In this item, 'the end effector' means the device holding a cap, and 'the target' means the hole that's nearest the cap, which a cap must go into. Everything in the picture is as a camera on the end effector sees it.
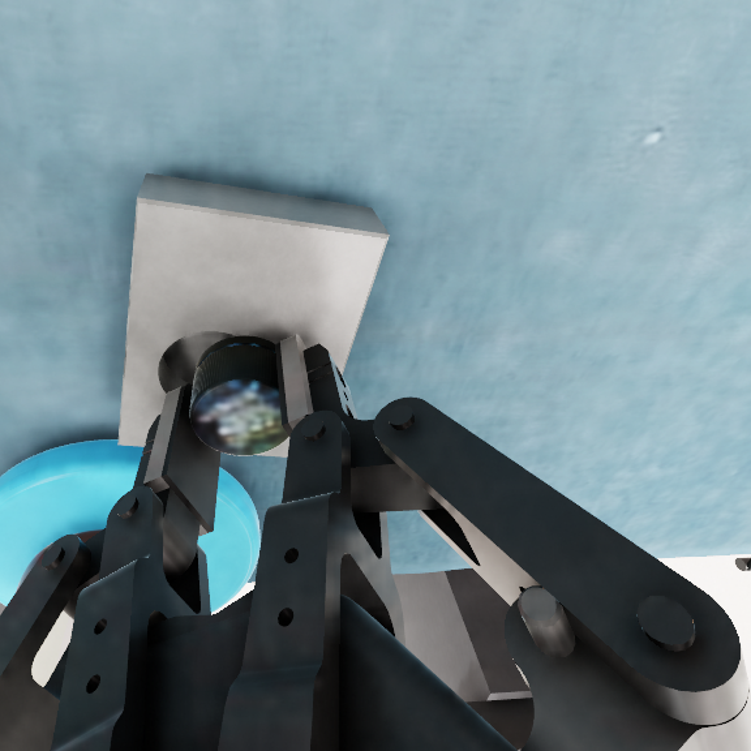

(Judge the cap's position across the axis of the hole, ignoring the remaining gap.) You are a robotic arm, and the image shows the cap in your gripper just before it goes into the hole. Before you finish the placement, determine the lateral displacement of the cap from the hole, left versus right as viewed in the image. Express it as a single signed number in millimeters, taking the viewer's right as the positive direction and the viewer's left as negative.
+9.7 mm
